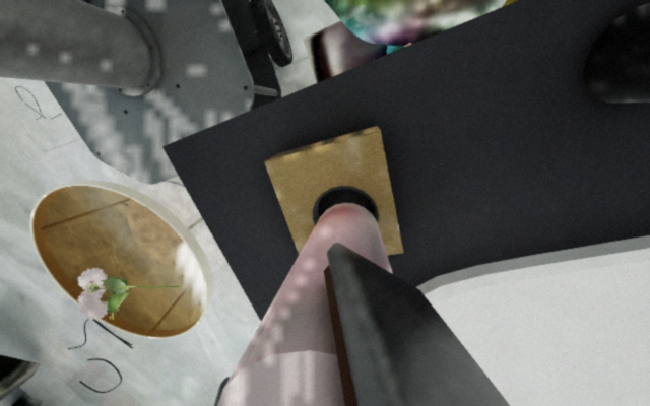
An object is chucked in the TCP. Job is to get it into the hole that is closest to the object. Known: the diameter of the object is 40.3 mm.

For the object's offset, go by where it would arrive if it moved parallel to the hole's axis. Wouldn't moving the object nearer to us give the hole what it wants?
Yes
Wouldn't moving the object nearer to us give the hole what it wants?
Yes
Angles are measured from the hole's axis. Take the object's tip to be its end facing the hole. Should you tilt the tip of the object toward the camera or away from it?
toward
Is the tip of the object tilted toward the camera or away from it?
away
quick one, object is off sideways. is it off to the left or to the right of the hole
to the right
